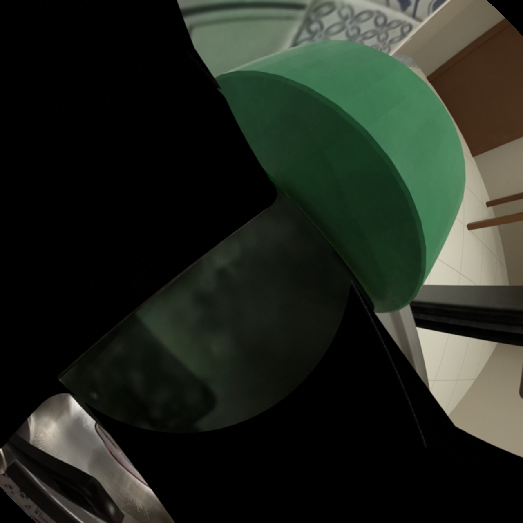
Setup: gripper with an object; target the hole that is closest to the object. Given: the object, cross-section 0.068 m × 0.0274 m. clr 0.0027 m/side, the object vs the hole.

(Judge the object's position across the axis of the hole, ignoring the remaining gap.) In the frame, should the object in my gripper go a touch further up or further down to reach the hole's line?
up
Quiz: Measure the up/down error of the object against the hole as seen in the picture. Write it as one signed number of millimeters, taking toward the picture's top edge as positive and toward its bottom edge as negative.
-19 mm
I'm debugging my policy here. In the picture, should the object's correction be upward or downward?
Upward
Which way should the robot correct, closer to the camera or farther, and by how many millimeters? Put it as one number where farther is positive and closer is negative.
+5 mm
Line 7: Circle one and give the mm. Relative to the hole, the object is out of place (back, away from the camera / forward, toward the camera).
Forward, toward the camera, 5 mm
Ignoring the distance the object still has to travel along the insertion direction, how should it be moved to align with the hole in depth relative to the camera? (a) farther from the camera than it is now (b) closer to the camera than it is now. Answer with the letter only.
a
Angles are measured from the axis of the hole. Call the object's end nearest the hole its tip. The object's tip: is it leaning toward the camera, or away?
away
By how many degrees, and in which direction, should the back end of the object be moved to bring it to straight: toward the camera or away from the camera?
3°, away from the camera
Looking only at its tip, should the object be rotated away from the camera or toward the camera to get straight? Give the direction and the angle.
Toward the camera, 3°
